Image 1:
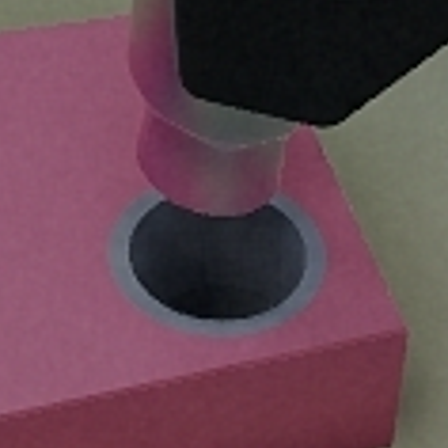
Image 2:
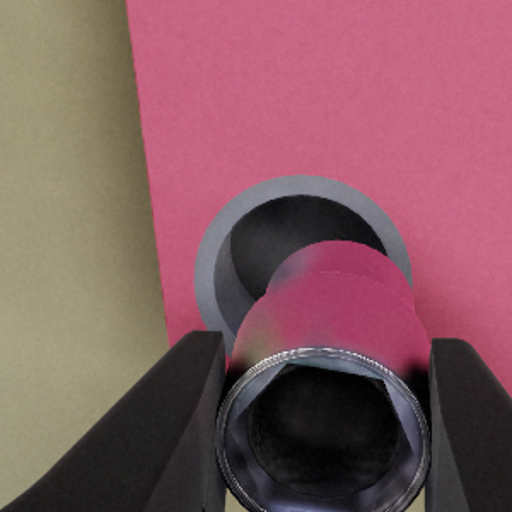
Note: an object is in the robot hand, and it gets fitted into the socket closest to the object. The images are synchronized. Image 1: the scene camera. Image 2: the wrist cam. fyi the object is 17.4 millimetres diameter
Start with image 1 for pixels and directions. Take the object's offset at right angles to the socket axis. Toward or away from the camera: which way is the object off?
Away from the camera
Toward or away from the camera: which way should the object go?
Toward the camera
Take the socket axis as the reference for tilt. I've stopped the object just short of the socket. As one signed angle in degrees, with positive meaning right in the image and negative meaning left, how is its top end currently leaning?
9°
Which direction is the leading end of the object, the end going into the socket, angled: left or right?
left
